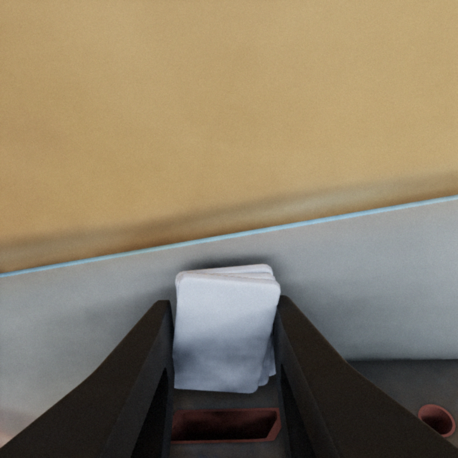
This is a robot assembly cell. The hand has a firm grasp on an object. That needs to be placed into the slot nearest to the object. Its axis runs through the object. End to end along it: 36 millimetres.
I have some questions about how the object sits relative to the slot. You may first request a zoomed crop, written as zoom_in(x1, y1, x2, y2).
zoom_in(80, 188, 350, 458)
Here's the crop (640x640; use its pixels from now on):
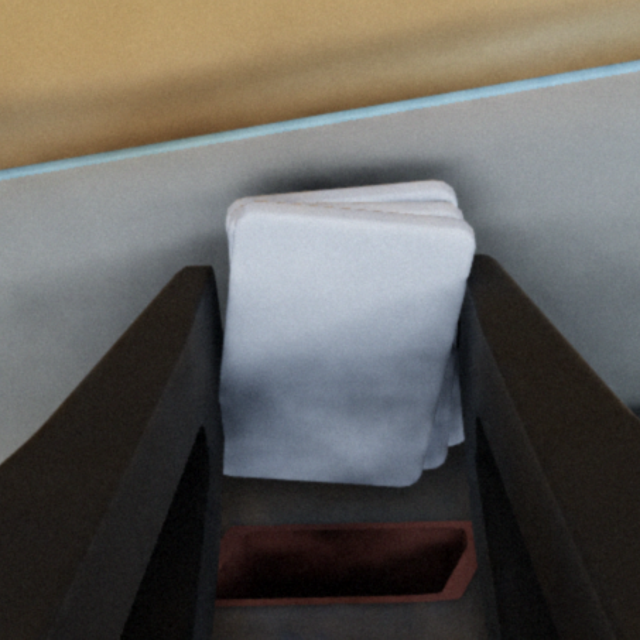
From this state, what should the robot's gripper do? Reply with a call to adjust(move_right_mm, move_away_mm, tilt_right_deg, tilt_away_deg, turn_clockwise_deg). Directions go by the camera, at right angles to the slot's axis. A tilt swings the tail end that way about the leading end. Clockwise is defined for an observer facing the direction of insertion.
adjust(-0.3, -5.9, 0, -6, 0)
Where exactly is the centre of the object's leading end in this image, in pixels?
[344, 468]
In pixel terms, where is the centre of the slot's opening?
[341, 562]
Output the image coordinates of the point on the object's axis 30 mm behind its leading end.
[346, 241]
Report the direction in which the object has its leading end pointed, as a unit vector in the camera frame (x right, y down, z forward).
[-0.01, 0.85, 0.52]
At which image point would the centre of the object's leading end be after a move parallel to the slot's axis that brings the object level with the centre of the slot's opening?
[344, 511]
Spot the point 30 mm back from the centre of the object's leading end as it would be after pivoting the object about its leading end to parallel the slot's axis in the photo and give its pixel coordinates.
[345, 266]
